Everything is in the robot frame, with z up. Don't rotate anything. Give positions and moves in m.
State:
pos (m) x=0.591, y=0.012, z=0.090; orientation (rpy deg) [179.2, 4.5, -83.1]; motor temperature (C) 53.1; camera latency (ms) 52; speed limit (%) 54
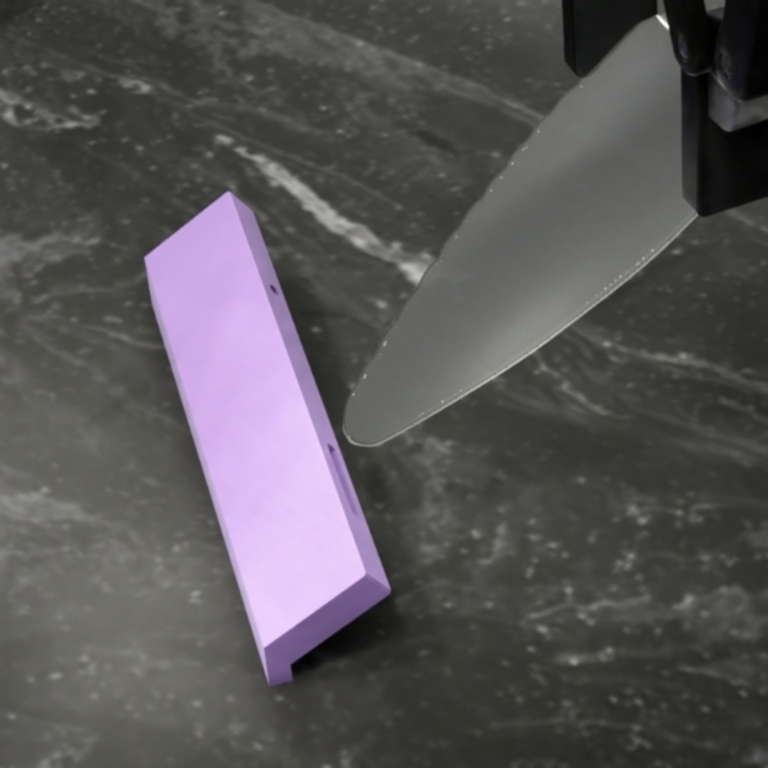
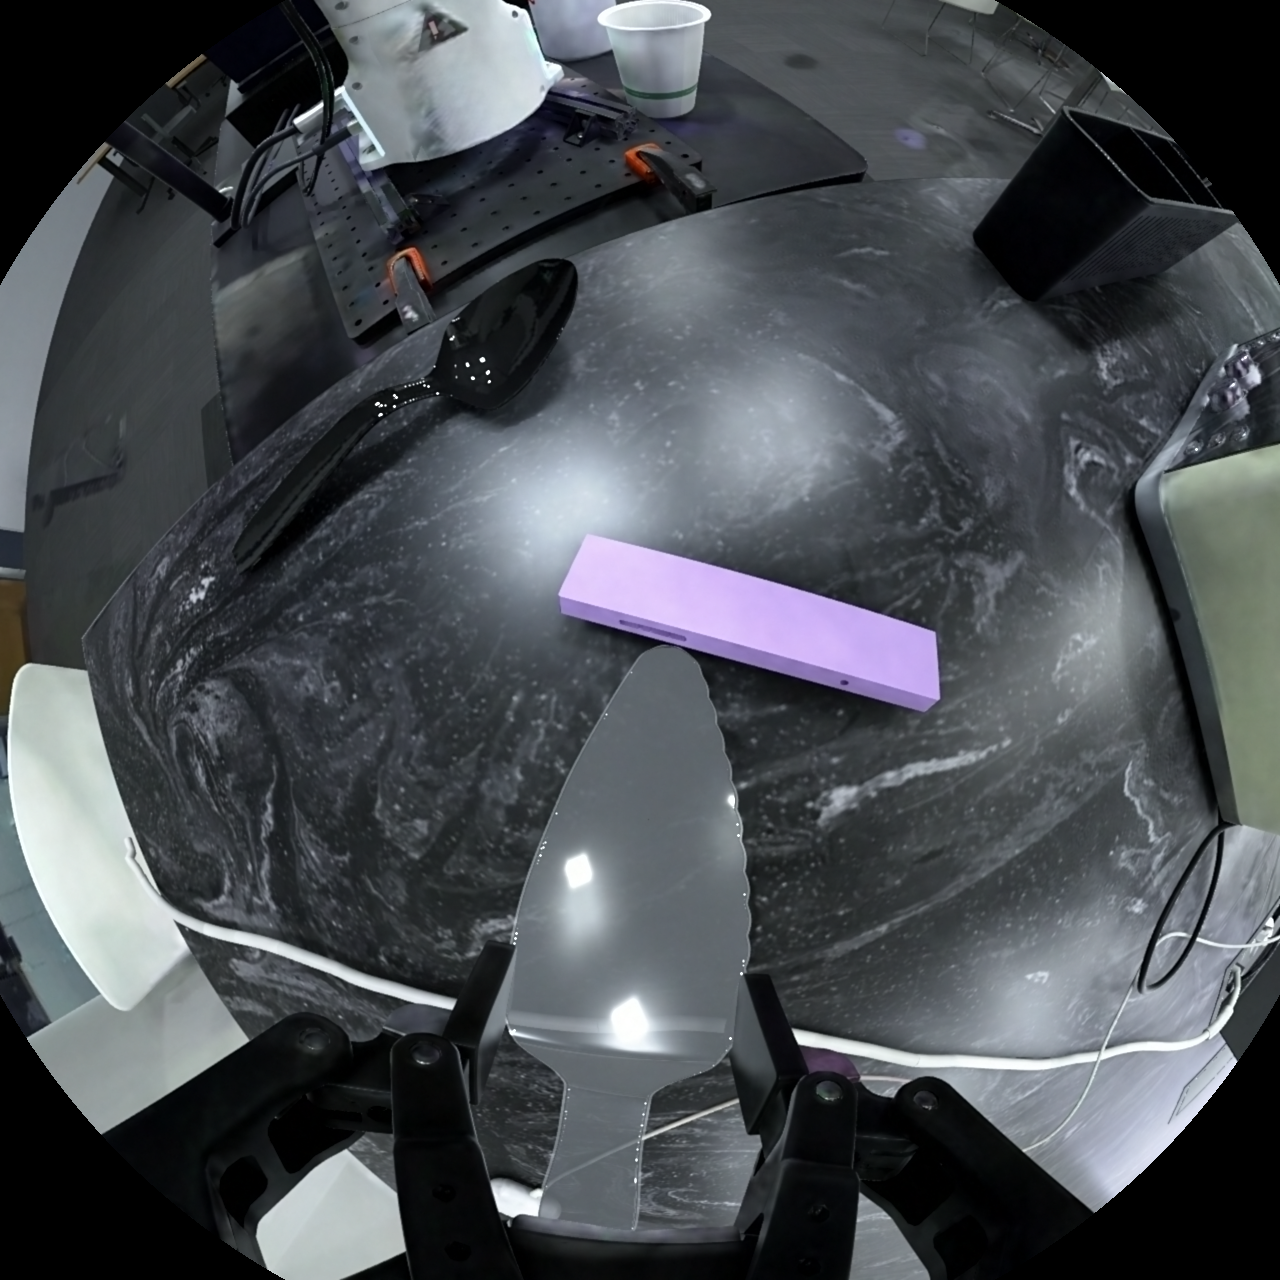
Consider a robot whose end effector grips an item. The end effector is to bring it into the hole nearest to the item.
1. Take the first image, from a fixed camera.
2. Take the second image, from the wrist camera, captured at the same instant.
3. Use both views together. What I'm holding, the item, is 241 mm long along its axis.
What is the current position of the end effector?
x=0.591, y=0.012, z=0.090

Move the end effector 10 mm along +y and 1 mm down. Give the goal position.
x=0.591, y=0.022, z=0.089
